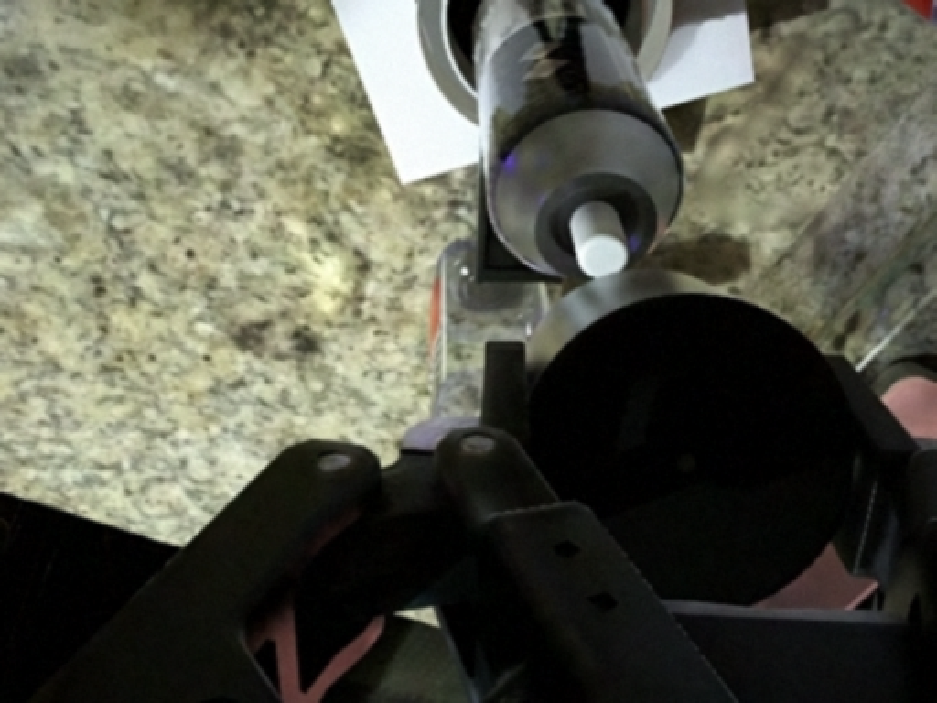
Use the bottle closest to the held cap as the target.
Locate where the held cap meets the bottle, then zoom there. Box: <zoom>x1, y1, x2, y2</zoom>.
<zoom>360, 160, 860, 660</zoom>
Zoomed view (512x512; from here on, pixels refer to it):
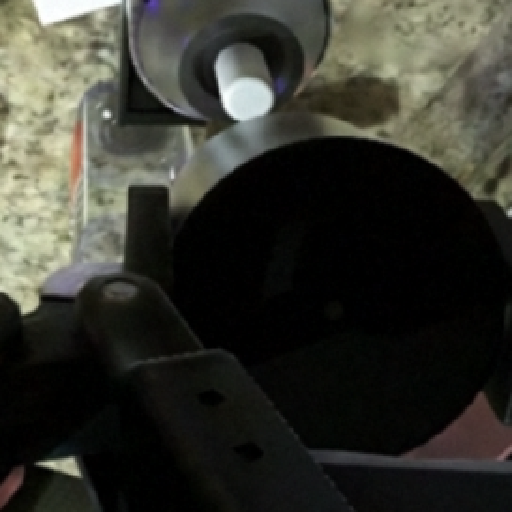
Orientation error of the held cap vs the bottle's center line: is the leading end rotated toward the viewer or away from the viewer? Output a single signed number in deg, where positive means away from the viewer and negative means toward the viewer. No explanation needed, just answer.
27
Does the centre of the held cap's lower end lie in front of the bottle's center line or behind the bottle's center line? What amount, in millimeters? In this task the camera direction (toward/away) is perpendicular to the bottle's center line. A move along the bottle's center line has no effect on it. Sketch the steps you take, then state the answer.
Leading end at (288, 242), bottle at (249, 101)
Gap along the axis ≈ 40.9 mm
Pushed straight on, it lands at (257, 129)
Its miss has a component of 28.9 px away from the viewer
Scale that way ≈ 3.65 px/mm
Offset = 28.9 / 3.65 = 7.9 mm
So: 7.9 mm behind
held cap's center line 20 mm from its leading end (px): (305, 267)
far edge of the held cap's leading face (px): (327, 361)
